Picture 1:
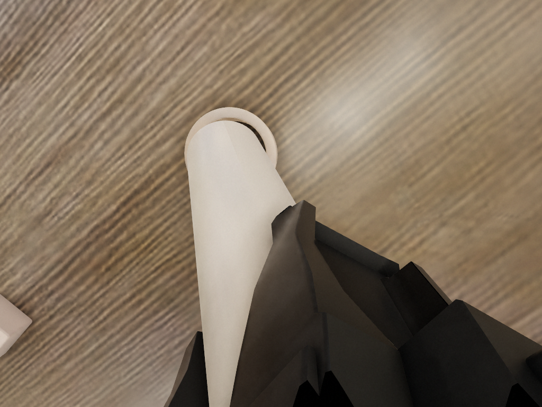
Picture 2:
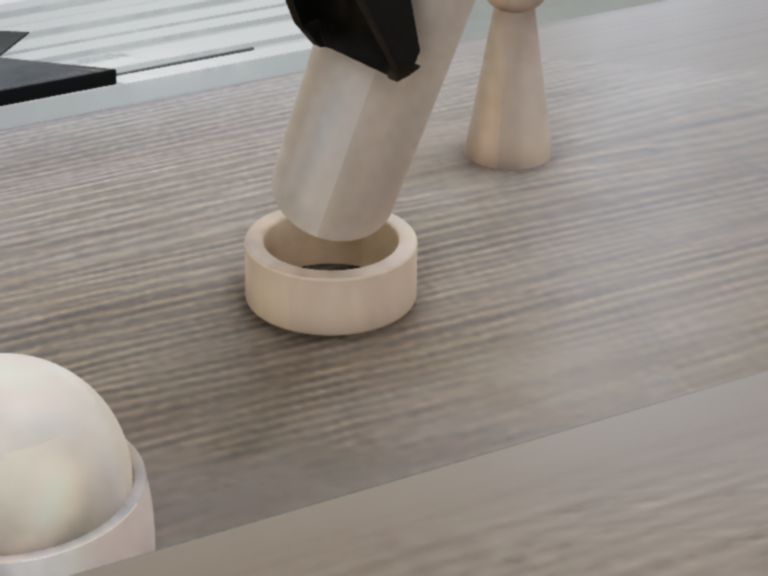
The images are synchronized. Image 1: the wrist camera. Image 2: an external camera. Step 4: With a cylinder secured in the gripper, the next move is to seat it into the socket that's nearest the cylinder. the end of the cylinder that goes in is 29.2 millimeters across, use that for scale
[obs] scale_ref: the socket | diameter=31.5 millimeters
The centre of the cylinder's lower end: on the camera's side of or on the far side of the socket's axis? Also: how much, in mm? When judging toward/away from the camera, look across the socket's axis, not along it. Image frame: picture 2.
camera's side, 0.2 mm
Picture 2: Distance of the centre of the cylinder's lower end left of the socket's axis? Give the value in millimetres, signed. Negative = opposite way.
-0.5
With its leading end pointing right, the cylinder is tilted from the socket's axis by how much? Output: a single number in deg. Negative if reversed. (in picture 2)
-11.6
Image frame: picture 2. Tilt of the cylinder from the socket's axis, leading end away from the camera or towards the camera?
away
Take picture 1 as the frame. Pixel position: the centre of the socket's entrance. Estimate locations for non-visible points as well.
(229, 155)
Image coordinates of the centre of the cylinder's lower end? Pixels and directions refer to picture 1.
(225, 156)
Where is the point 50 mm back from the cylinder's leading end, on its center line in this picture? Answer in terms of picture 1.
(252, 240)
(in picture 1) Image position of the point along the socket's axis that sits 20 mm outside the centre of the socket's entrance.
(219, 156)
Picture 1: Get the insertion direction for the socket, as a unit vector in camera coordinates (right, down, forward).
[0.05, -0.18, 0.98]
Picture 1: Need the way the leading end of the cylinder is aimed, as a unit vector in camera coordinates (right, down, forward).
[-0.26, -0.56, 0.79]
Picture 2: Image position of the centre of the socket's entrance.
(330, 238)
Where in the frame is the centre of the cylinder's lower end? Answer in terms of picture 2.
(332, 190)
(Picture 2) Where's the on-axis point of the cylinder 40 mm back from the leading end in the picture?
(369, 84)
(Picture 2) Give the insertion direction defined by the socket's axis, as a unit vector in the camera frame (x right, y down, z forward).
[-0.01, 0.88, 0.47]
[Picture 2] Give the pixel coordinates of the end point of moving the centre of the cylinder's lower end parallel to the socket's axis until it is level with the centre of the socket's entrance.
(332, 238)
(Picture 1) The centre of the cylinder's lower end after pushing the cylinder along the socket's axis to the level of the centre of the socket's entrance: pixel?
(231, 155)
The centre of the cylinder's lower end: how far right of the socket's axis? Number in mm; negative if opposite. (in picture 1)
0.5
